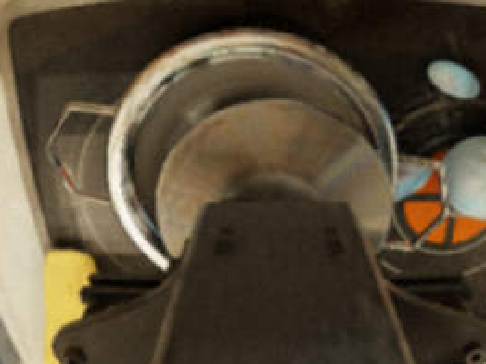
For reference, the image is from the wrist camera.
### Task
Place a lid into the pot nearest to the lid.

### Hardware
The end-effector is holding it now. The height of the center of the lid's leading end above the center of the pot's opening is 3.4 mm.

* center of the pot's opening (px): (248, 182)
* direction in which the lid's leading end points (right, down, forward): [-0.03, -0.49, 0.87]
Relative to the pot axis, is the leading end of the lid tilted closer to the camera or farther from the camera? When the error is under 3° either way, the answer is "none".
none
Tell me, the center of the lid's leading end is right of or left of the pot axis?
right
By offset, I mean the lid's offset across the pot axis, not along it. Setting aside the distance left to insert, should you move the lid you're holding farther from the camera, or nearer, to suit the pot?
Nearer
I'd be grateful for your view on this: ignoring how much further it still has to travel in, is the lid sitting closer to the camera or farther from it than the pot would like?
farther
